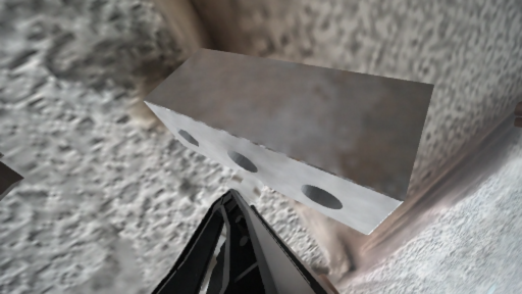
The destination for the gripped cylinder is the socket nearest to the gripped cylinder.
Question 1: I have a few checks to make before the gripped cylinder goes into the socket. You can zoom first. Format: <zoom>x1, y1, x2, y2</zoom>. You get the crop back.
<zoom>210, 110, 320, 220</zoom>
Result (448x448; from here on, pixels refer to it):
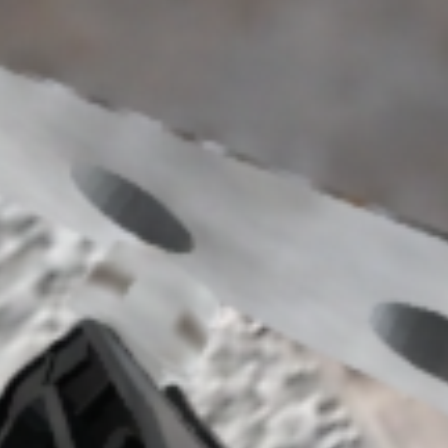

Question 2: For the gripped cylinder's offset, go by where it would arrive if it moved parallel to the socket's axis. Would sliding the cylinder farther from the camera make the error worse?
No

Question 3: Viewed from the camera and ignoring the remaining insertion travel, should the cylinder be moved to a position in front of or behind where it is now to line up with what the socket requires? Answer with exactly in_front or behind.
behind

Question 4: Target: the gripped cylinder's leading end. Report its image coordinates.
[167, 275]

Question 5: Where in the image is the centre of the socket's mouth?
[131, 209]

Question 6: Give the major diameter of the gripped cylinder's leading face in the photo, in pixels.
129 px

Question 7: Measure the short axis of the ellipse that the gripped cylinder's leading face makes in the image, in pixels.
32 px

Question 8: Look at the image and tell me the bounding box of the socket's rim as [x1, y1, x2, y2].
[69, 162, 193, 253]

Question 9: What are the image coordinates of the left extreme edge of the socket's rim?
[69, 168]

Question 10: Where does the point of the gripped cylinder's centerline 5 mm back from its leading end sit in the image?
[147, 307]

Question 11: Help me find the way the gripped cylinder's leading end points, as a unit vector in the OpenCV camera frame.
[0.50, -0.77, 0.39]

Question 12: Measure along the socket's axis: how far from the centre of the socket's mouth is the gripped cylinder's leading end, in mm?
5.6 mm

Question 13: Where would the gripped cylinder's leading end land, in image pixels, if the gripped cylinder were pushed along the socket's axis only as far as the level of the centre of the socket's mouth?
[190, 241]
